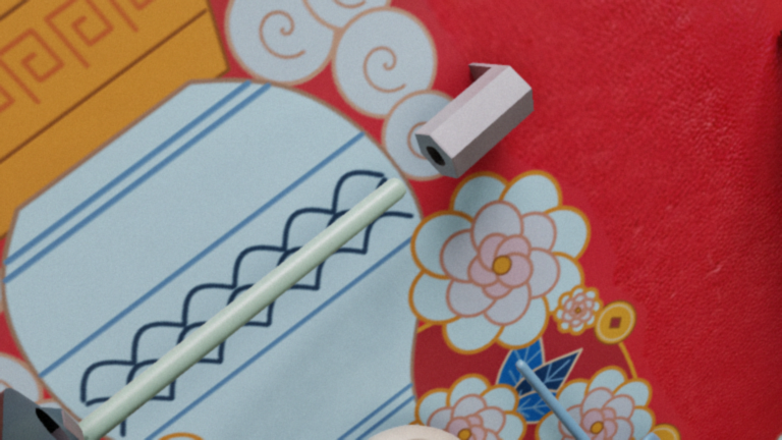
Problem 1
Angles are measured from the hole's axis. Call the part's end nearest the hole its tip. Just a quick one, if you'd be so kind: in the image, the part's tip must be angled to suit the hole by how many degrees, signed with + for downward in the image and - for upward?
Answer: -3°
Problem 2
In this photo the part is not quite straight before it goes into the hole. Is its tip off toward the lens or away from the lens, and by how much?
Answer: Away from the lens, 6°
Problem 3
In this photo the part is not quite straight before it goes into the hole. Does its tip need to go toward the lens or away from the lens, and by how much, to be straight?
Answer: Toward the lens, 6°
